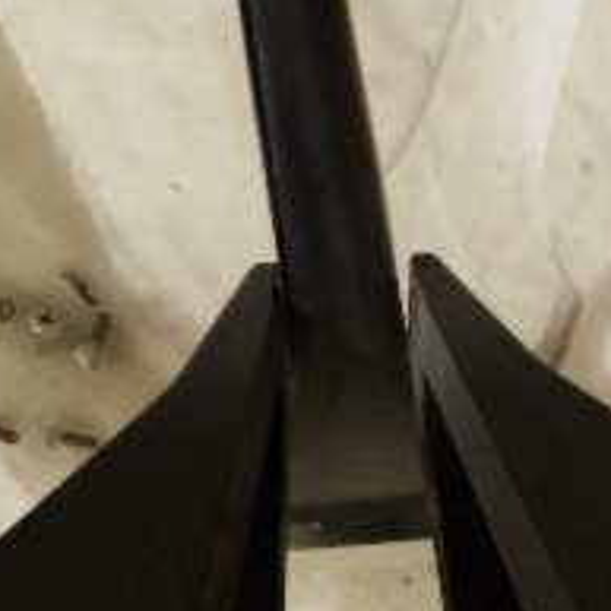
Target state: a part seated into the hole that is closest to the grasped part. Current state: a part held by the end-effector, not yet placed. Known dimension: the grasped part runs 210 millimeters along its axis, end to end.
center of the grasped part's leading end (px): x=383, y=515
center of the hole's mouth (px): x=419, y=508
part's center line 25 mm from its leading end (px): x=376, y=480
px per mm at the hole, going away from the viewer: 4.5
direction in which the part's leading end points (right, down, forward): [0.11, 0.68, 0.72]
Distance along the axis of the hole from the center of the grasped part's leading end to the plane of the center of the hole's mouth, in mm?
Unclear from this far: probably 0 to 17 mm. A closer look would settle it.
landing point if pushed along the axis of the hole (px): x=383, y=517
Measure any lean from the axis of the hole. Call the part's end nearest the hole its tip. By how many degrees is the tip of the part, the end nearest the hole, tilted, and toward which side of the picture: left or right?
4° to the left
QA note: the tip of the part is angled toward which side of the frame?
Left
